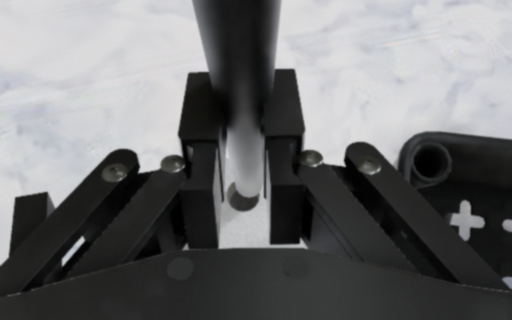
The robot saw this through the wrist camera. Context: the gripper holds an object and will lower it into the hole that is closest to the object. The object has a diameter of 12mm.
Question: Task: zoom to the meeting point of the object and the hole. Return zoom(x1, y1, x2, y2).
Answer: zoom(200, 140, 300, 240)
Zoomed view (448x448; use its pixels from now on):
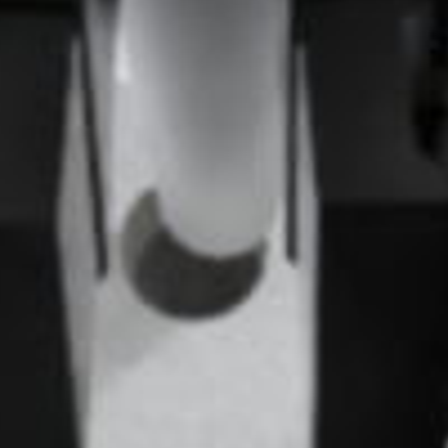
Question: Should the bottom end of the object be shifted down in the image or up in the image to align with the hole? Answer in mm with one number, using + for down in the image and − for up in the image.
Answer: 3.1
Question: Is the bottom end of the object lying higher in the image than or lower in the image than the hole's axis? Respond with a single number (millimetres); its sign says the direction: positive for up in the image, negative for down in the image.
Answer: 3.1
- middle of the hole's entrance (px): [193, 246]
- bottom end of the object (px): [220, 198]
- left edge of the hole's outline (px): [118, 246]
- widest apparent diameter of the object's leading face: 123 px
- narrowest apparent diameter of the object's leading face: 119 px
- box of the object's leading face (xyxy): [160, 139, 280, 257]
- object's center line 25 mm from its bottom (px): [217, 156]
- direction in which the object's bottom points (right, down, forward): [0.00, 0.20, 0.98]
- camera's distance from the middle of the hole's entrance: 25.0 cm
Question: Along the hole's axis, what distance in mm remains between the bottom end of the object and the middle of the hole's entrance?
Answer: Can't tell exactly when looking along the axis: about 0 to 25 mm. A look from the side would help.
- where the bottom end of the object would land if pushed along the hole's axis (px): [220, 217]
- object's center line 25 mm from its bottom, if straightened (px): [218, 158]
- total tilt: 1°
